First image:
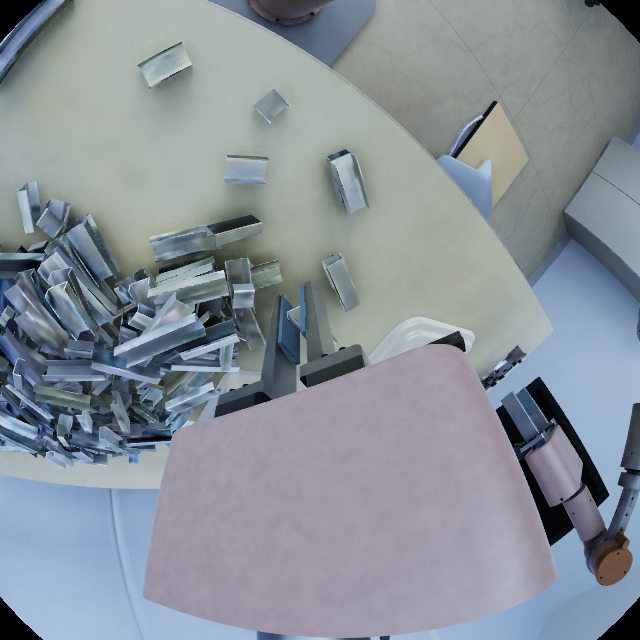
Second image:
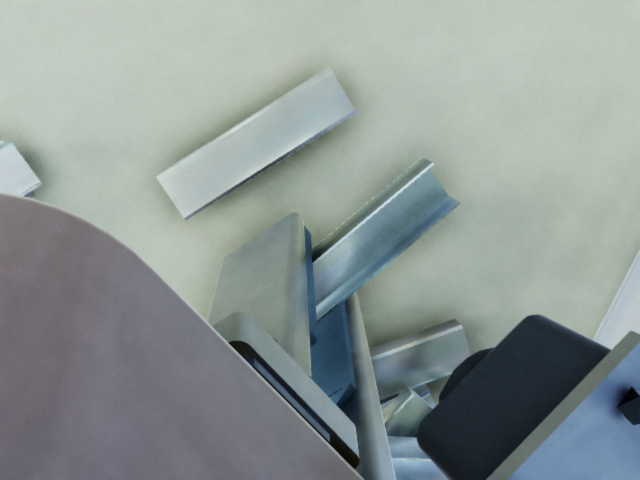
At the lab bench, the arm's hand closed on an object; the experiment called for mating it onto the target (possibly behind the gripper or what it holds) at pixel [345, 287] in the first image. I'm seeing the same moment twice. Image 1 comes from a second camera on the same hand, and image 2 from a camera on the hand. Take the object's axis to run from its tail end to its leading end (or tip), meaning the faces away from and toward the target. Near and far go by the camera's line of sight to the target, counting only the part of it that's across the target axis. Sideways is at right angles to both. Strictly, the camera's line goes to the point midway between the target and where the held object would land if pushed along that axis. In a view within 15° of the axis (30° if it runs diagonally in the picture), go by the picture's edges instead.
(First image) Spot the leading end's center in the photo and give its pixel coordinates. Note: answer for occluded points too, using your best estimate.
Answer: (313, 326)

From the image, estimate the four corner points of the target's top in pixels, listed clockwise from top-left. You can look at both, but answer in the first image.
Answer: (325, 268), (344, 258), (361, 304), (345, 312)

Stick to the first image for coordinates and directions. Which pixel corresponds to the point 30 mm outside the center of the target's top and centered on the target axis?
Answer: (365, 319)

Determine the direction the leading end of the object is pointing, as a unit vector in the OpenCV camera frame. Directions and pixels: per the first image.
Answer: [-0.19, -0.81, 0.56]

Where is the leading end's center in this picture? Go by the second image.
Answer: (351, 246)

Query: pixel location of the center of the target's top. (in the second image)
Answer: (257, 144)

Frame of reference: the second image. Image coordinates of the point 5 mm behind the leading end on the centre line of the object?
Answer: (358, 253)

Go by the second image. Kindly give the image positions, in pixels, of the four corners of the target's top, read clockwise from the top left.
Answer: (154, 176), (330, 65), (358, 113), (186, 222)

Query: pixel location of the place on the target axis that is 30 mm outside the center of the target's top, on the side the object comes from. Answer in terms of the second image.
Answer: (264, 152)

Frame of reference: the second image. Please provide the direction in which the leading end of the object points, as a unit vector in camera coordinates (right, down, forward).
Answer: [-0.28, -0.31, 0.91]

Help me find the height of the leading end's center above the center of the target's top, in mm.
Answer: 12

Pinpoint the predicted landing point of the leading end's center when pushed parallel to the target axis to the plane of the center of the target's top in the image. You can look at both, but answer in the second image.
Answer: (343, 237)

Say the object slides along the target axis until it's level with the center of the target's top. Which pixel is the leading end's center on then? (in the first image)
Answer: (307, 314)

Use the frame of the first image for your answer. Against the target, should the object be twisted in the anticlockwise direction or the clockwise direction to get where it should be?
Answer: clockwise

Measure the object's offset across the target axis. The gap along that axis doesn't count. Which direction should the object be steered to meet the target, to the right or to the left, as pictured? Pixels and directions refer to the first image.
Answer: It should be steered to the right.

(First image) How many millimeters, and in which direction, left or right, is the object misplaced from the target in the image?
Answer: 31 mm, left

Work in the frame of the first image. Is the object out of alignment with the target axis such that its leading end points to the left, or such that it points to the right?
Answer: Right

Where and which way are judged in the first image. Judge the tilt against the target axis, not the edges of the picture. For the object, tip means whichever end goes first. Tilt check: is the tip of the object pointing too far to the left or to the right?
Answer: right

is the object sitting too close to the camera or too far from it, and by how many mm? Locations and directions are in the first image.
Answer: too far from the camera, 5 mm

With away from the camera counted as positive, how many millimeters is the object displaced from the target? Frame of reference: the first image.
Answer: 5 mm
